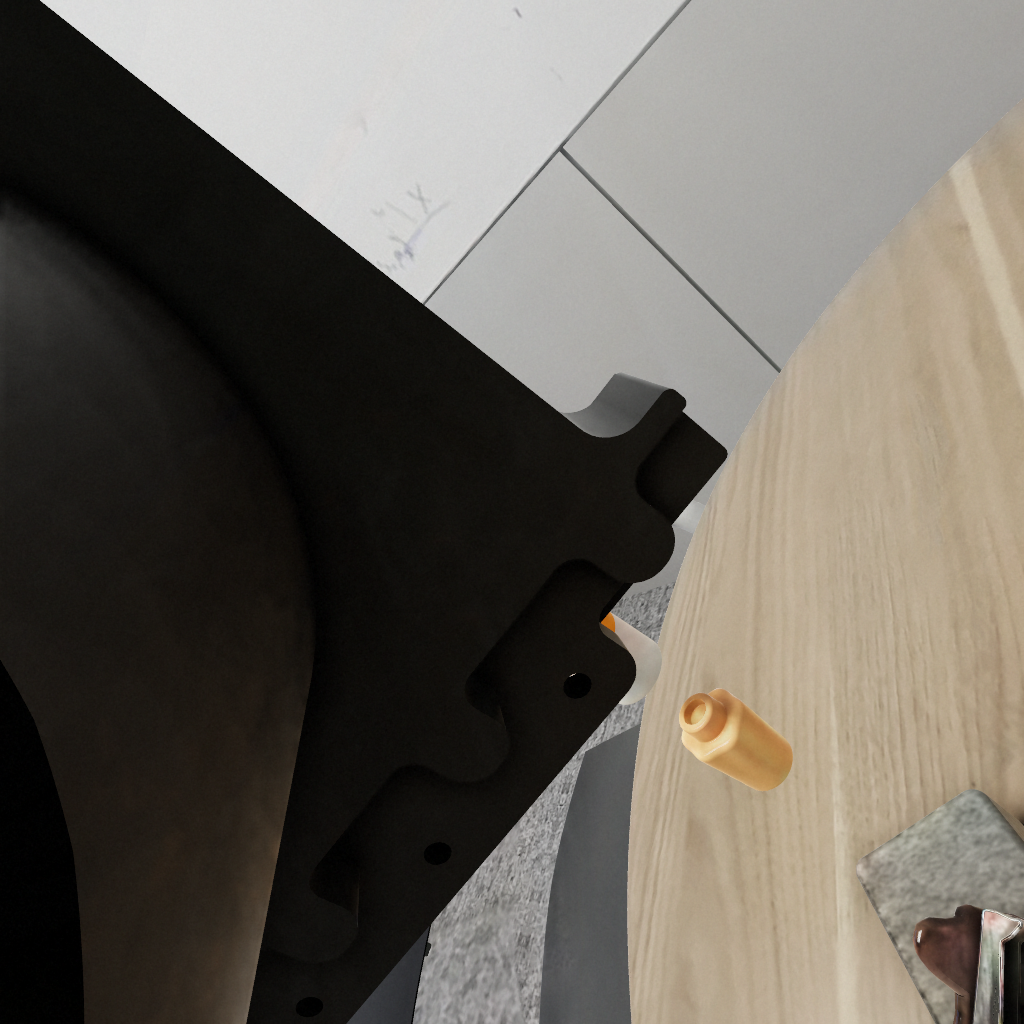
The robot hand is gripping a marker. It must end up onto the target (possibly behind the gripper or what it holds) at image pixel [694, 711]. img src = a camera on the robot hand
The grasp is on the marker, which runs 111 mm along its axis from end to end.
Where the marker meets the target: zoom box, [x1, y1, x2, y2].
[570, 620, 740, 790]
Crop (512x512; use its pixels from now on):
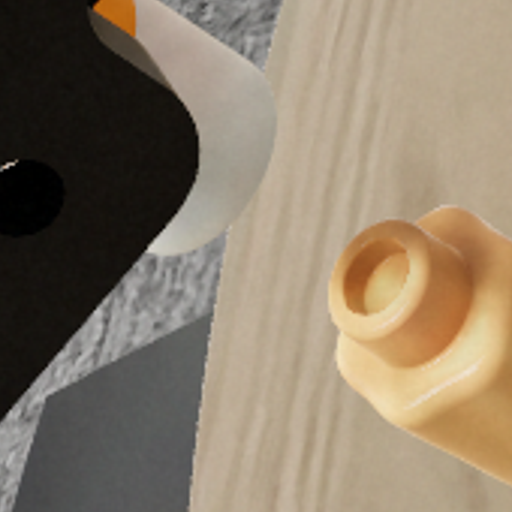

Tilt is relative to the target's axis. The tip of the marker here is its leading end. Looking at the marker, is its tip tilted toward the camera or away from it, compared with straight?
away

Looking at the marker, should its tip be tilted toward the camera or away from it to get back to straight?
toward

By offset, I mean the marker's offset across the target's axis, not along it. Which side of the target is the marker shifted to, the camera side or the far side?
The far side, 4.1 mm.

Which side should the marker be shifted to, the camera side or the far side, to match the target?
The camera side, 4.1 mm.

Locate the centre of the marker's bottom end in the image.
[196, 155]

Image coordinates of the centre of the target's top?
[374, 275]

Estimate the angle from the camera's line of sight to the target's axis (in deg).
49°

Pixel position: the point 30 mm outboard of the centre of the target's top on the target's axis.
[119, 97]

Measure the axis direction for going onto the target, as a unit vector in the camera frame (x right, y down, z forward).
[0.76, 0.56, 0.34]

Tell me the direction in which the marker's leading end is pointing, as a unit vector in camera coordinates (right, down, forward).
[0.75, 0.52, 0.40]

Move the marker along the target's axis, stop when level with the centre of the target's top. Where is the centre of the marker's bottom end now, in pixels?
[345, 258]
